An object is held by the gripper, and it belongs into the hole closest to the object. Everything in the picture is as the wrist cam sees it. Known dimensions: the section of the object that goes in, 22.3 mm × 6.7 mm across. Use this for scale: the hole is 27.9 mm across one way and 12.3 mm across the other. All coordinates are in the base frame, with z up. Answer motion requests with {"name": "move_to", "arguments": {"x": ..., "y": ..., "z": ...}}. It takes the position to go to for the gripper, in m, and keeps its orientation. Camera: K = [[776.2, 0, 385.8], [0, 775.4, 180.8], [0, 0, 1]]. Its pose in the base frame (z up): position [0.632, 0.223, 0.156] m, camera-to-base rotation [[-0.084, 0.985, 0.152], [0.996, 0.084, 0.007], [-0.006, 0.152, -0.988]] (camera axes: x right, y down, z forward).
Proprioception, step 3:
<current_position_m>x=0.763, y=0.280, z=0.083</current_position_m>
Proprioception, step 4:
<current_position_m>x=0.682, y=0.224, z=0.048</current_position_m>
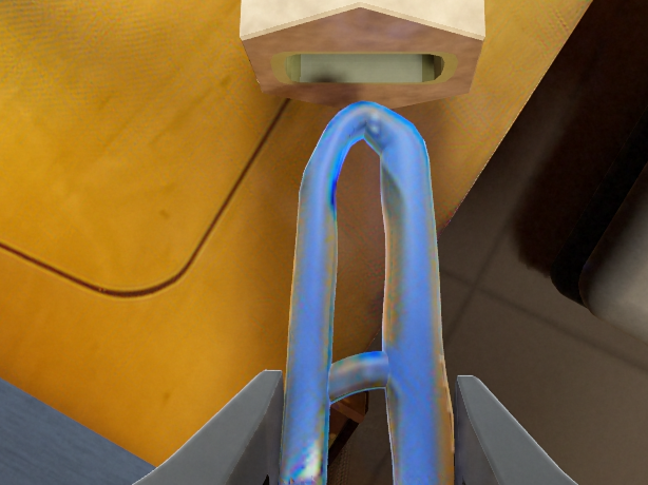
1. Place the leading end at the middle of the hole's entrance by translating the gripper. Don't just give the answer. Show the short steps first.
Now at x=0.682, y=0.224, z=0.048
Move by x=-0.006, y=-0.001, z=-0.006
x: 0.682 - 0.006 = 0.676
y: 0.224 - 0.001 = 0.223
z: 0.048 - 0.006 = 0.042
=> {"name": "move_to", "arguments": {"x": 0.676, "y": 0.223, "z": 0.042}}
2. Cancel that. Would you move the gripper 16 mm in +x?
{"name": "move_to", "arguments": {"x": 0.698, "y": 0.224, "z": 0.048}}
